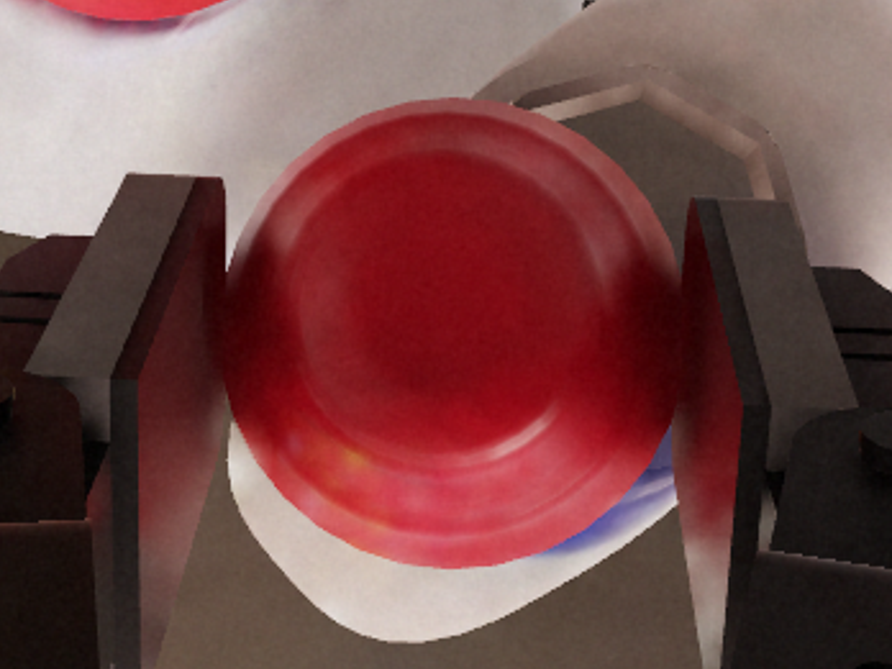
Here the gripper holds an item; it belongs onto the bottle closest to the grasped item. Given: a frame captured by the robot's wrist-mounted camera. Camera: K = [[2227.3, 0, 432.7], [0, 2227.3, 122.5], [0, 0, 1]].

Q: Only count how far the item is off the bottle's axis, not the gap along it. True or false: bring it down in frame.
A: False
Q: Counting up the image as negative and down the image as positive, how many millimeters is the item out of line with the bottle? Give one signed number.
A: +6.6 mm
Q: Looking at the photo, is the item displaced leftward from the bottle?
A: Yes
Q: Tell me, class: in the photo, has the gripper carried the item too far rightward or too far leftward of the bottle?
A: It has carried it too far leftward.
